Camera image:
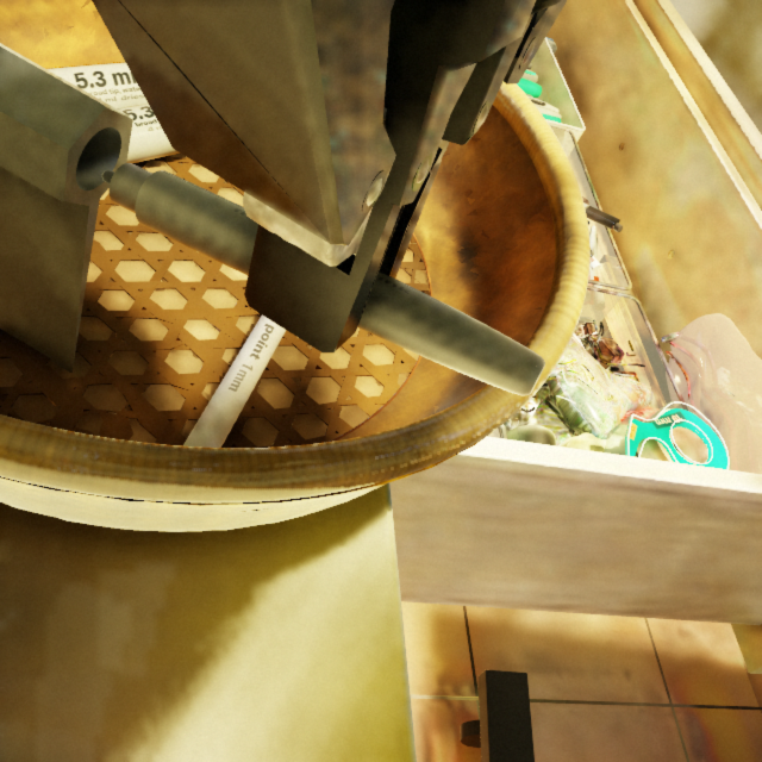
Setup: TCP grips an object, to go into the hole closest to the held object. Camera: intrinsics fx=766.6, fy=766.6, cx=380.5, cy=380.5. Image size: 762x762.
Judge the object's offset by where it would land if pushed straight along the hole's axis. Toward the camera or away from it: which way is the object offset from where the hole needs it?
Away
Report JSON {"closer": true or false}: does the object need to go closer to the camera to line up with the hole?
{"closer": true}
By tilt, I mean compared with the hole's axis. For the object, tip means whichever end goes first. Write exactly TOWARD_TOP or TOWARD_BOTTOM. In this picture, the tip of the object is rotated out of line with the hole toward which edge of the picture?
TOWARD_BOTTOM
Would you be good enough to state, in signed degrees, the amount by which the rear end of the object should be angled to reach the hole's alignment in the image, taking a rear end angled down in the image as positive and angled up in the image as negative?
+3°
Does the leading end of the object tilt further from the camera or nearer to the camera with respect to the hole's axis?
further
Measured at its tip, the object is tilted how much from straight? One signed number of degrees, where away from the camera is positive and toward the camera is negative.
+9°
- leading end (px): [103, 174]
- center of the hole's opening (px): [99, 159]
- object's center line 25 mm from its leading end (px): [200, 221]
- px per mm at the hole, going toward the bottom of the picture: 4.8
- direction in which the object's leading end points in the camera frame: [-0.87, -0.44, 0.22]
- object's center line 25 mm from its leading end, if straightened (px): [204, 231]
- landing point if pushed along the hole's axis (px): [95, 169]
